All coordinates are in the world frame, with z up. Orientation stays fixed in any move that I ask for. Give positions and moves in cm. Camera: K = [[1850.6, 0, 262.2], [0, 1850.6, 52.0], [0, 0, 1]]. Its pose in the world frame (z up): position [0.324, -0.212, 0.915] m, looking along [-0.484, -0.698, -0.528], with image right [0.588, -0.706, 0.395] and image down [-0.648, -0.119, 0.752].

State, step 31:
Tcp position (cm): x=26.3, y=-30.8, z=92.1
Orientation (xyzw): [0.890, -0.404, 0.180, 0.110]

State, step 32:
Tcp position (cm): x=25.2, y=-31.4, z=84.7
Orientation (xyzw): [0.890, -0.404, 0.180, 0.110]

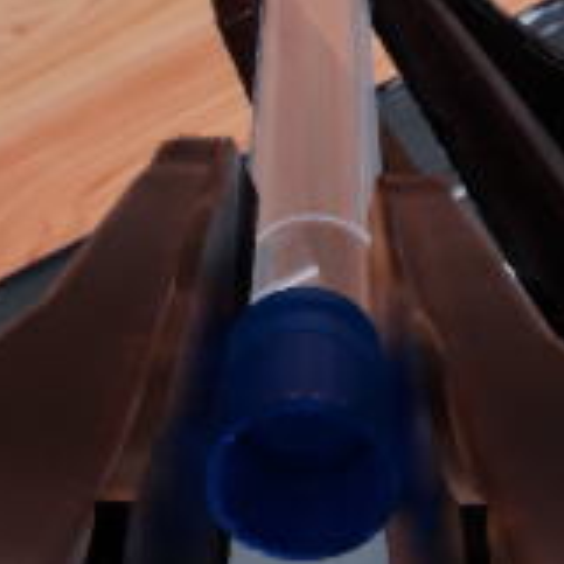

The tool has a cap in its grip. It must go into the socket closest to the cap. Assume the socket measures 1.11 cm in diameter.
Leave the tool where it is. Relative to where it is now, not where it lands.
x=0.0, y=0.0, z=0.0

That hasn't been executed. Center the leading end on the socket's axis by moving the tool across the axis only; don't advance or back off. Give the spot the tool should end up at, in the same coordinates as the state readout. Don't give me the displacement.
x=25.0, y=-31.5, z=84.8
